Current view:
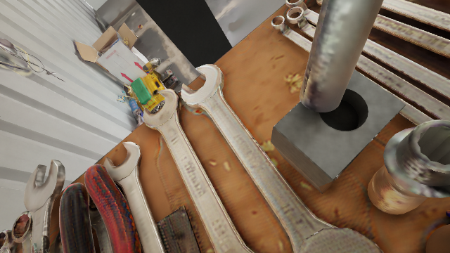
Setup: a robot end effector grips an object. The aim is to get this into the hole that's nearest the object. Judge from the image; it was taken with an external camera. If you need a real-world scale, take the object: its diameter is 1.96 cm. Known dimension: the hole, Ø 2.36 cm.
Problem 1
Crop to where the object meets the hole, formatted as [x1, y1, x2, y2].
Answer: [210, 0, 440, 230]
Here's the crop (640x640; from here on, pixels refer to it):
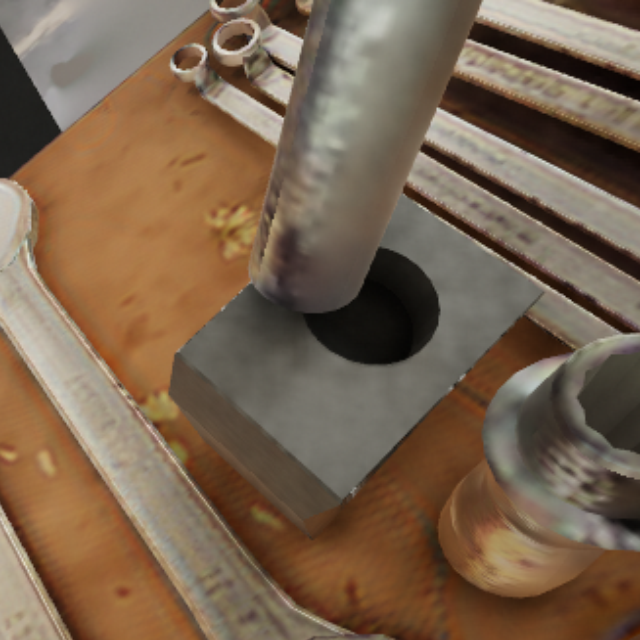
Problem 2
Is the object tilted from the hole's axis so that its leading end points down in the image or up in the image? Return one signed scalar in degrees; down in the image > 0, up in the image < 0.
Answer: +18
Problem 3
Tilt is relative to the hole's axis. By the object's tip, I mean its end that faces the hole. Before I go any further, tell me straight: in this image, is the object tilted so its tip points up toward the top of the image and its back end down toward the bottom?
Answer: No
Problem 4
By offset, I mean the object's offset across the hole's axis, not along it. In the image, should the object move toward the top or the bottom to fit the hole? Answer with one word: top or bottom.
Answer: bottom
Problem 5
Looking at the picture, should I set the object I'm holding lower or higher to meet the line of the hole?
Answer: lower
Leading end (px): (304, 272)
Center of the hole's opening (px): (368, 303)
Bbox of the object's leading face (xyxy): [247, 235, 362, 312]
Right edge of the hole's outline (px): (438, 299)
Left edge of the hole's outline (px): (300, 306)
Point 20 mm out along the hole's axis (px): (411, 250)
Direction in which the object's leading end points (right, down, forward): [0.08, 0.61, 0.79]
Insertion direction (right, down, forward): [0.14, 0.33, 0.93]
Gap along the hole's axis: 3.4 mm
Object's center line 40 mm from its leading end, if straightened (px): (379, 129)
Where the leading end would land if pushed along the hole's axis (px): (299, 280)
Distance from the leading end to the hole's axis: 12.6 mm
